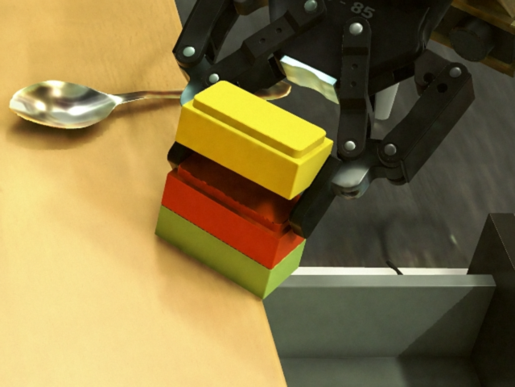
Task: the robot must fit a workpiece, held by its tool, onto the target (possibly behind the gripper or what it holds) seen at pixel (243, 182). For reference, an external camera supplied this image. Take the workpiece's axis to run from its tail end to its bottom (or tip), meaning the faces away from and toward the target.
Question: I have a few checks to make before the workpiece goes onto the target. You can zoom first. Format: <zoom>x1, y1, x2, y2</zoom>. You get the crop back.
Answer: <zoom>100, 30, 380, 310</zoom>
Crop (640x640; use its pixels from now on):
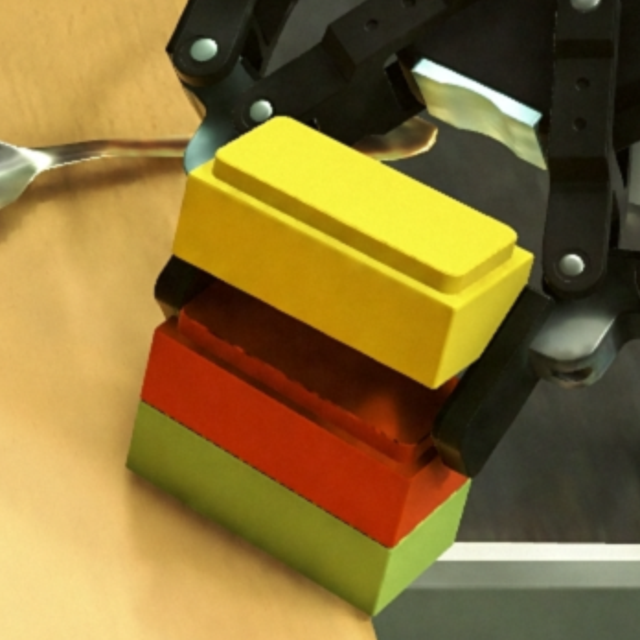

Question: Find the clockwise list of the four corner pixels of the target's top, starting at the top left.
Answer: (173, 310), (248, 253), (482, 389), (411, 451)

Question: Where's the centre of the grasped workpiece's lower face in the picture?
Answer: (341, 294)

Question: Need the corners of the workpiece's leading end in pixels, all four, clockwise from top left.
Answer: (169, 253), (254, 202), (513, 334), (434, 391)

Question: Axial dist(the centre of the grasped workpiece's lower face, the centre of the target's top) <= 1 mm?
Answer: no

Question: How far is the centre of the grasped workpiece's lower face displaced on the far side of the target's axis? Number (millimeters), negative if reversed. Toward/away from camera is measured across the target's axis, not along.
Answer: 0

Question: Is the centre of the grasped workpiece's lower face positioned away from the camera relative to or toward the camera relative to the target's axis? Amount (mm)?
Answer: 0 mm

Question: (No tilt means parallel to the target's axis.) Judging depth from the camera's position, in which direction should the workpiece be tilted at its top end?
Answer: Toward the camera's position

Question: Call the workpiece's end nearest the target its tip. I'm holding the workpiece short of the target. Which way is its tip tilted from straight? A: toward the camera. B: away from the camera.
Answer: A

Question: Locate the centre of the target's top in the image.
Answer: (327, 350)

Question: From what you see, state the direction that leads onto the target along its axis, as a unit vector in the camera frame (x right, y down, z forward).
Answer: [-0.19, 0.75, 0.63]

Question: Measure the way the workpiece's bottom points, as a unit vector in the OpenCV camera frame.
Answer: [-0.21, 0.83, 0.52]

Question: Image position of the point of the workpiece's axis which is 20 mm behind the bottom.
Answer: (362, 209)

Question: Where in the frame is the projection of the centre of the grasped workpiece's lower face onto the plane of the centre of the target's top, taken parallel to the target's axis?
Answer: (328, 349)

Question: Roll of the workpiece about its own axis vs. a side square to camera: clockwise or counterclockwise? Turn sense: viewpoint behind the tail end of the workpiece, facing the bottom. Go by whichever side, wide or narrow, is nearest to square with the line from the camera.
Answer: clockwise

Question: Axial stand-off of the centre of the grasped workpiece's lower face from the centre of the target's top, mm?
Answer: 15 mm

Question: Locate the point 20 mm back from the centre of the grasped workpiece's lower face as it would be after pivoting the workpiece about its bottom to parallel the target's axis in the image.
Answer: (361, 216)
